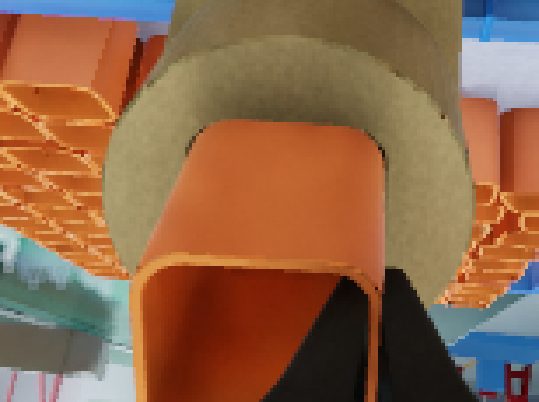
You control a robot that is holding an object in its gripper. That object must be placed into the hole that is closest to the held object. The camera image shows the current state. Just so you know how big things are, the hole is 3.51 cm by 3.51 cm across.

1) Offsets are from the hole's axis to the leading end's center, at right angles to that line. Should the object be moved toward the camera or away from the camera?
away from the camera
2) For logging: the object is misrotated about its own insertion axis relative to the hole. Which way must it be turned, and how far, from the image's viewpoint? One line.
counterclockwise 2 degrees
